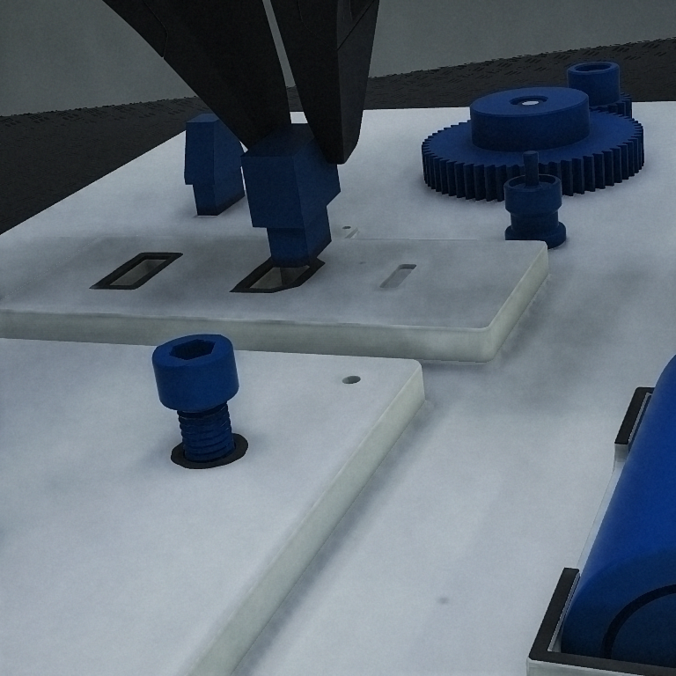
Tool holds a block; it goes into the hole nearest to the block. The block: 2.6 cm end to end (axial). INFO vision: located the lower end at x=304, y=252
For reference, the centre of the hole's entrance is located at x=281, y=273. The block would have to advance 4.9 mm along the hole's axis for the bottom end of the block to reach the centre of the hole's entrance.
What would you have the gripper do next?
Swing the block's upper end 4° farther from the camera, pivoting on its lower end. Move the block 5.7 mm left and 2.2 mm farther from the camera. Then push it straight in.
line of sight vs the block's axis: 68°
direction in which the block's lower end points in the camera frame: [0.13, 0.89, 0.44]
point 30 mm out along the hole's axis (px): x=262, y=142
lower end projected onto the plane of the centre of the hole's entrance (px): x=307, y=273
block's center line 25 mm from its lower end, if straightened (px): x=289, y=141
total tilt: 4°
